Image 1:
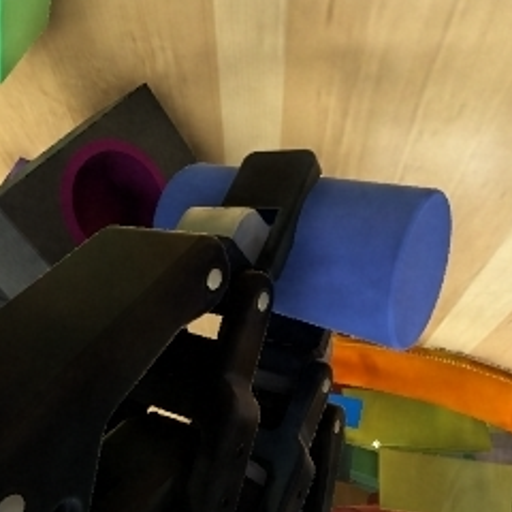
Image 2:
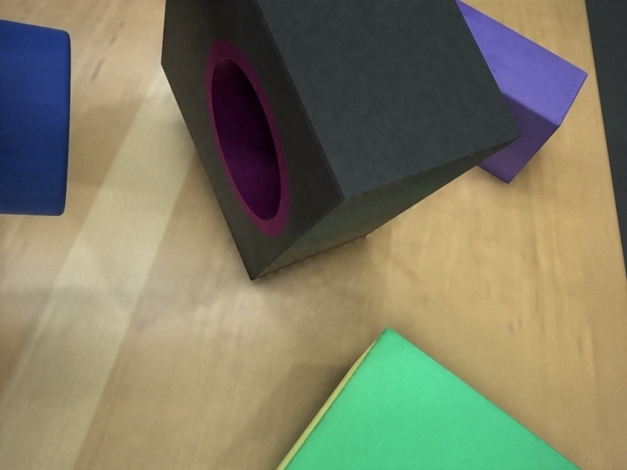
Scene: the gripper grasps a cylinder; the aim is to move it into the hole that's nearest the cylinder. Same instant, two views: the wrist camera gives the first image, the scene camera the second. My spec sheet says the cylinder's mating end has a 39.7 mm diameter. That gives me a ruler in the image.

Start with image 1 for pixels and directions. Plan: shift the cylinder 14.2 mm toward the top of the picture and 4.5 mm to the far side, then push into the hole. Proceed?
Not yet. Swing the cylinder's rear end 21° toward the top of the picture, pivoting on its leading end. Then make that move, and slide it straight in.

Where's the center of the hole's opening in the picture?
(122, 204)

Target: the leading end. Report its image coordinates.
(194, 223)

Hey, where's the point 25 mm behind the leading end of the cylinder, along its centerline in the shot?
(255, 237)

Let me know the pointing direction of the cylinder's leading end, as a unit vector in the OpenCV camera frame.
[-0.77, -0.20, 0.61]

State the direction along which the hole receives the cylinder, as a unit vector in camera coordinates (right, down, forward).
[-0.71, 0.15, 0.69]

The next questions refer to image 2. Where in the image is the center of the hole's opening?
(243, 143)

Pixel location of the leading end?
(67, 126)

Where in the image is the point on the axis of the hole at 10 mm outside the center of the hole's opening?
(207, 153)

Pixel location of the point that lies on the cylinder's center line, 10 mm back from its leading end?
(15, 120)

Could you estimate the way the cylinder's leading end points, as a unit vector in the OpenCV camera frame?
[0.89, 0.03, 0.45]

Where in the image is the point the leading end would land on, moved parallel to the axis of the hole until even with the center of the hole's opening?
(233, 86)

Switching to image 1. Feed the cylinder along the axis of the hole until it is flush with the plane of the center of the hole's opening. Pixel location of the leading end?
(124, 242)

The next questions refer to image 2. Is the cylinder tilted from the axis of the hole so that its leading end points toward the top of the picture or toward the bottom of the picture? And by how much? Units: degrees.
21° down

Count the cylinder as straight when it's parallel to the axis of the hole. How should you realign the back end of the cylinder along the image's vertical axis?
Tilt it down
